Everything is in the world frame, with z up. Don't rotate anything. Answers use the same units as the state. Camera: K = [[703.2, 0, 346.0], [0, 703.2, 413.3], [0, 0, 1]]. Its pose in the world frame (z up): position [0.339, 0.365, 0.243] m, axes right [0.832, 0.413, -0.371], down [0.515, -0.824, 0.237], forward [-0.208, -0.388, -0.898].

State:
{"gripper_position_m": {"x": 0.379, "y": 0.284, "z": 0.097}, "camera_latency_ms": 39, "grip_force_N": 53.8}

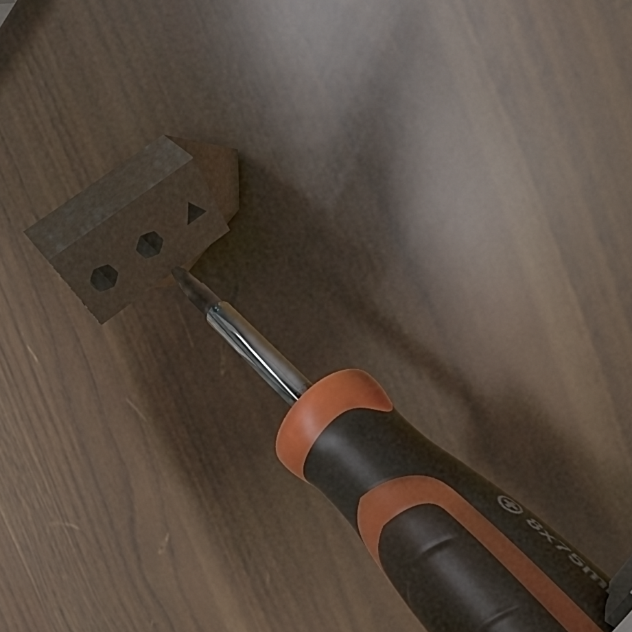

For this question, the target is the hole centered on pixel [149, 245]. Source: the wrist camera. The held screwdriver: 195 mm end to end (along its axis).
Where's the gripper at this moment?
{"x": 0.379, "y": 0.284, "z": 0.097}

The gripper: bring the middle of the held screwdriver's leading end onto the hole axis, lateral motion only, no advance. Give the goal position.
{"x": 0.377, "y": 0.288, "z": 0.102}
